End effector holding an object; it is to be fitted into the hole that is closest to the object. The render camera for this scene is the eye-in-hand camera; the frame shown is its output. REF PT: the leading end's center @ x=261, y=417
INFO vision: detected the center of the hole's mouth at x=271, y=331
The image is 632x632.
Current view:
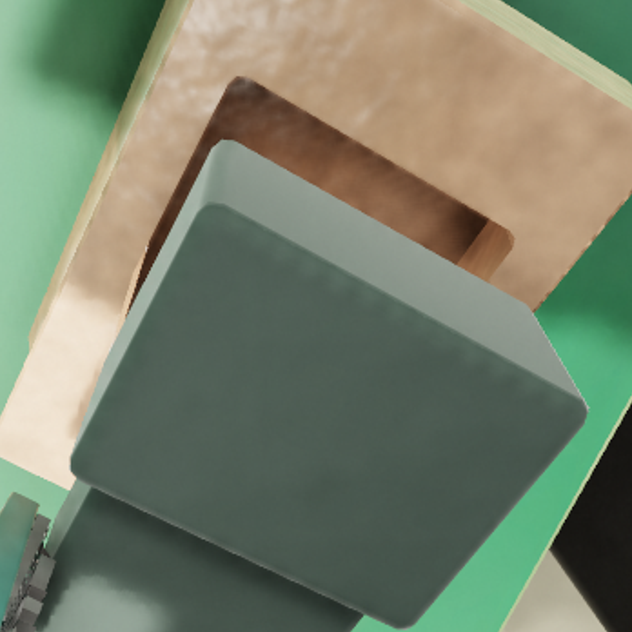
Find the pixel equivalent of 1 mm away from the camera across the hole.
5.6

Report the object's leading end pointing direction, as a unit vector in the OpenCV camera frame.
[0.07, -0.54, 0.84]

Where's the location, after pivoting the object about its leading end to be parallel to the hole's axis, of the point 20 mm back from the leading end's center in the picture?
x=248, y=501

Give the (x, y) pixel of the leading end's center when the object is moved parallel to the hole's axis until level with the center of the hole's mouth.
x=275, y=329

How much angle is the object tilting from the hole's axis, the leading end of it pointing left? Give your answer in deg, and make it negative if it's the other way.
3

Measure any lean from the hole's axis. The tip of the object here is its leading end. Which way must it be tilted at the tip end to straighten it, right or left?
right

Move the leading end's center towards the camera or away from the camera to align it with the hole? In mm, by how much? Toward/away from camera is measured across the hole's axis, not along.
1 mm away

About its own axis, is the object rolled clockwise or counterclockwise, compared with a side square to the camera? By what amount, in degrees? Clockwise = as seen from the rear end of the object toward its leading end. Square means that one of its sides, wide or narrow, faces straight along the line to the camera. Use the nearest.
28° clockwise

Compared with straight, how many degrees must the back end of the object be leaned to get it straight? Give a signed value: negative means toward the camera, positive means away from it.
+5°

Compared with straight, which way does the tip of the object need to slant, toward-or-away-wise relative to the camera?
Toward the camera
